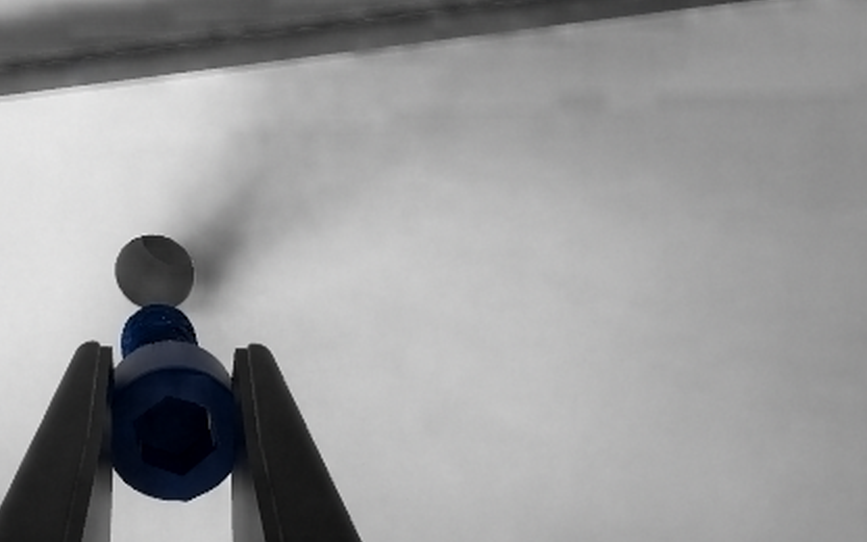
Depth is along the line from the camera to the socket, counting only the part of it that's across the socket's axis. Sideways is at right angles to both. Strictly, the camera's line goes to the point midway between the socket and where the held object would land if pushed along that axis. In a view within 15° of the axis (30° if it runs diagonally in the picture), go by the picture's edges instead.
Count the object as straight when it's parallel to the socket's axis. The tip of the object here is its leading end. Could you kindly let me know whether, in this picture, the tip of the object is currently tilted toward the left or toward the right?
The tip is tilted toward the left.
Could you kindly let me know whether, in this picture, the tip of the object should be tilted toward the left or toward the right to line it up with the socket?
The tip should be tilted toward the right.
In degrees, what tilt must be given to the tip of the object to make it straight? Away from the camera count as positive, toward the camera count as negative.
-12°
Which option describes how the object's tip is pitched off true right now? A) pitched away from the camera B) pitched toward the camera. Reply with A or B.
A
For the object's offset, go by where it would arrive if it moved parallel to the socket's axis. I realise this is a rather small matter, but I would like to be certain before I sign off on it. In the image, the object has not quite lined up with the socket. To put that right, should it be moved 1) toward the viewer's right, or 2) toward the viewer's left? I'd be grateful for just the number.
2
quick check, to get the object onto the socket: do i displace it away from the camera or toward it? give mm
toward the camera, 4 mm
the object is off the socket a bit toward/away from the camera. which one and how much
away, 4 mm
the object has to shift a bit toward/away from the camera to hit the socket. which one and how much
toward, 4 mm
